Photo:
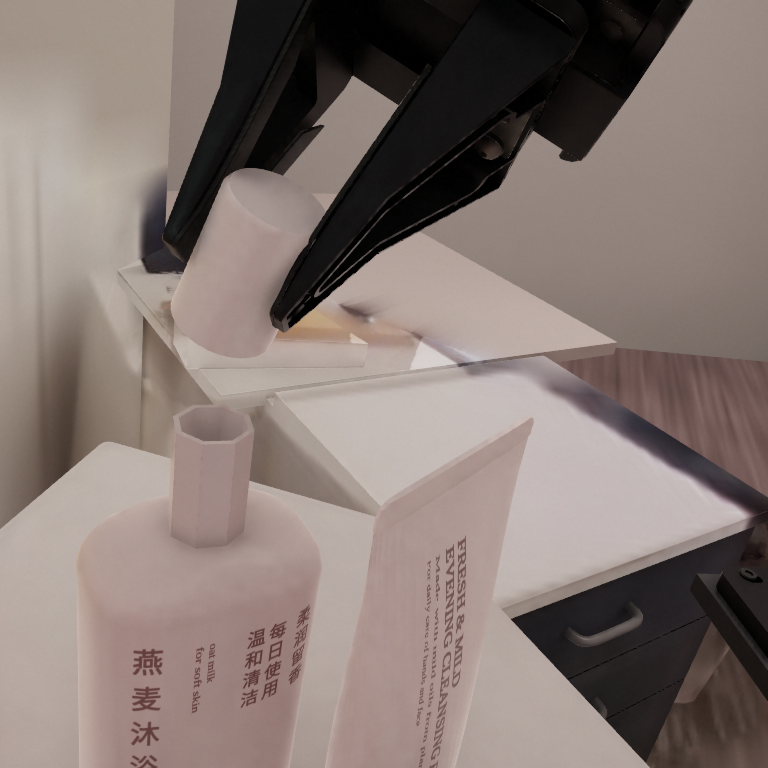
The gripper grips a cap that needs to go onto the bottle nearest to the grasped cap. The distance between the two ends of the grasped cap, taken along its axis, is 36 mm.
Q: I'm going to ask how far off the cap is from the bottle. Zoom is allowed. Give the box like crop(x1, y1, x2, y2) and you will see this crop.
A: crop(60, 120, 430, 490)
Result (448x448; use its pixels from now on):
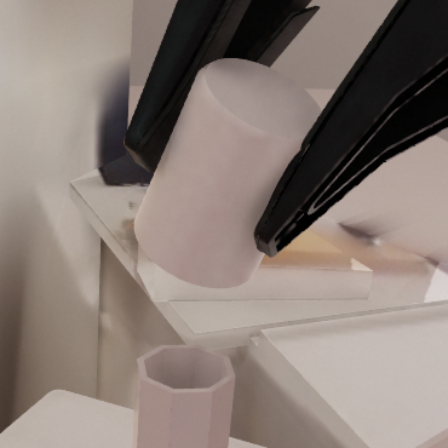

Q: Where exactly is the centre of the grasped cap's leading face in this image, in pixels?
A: (197, 242)

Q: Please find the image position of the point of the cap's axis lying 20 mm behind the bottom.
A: (233, 166)

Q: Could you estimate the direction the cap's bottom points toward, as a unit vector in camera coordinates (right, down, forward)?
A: [-0.46, 0.67, 0.58]

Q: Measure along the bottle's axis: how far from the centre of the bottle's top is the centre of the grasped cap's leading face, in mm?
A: 27 mm

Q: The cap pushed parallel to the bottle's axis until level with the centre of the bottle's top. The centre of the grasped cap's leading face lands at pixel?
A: (188, 356)

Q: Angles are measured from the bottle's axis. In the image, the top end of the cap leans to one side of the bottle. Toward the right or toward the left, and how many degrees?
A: Toward the right, 16°

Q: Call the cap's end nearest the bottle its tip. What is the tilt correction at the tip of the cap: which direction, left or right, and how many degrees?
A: Right, 16°

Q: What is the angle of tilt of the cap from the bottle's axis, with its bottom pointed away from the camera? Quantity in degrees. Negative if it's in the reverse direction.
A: +16

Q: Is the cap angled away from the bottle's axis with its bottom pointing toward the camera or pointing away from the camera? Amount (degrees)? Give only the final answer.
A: 16° away

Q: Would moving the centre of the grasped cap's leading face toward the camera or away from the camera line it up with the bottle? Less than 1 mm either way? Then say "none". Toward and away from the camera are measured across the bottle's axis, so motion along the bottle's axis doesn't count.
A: Toward

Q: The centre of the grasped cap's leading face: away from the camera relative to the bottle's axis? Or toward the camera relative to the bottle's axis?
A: Away
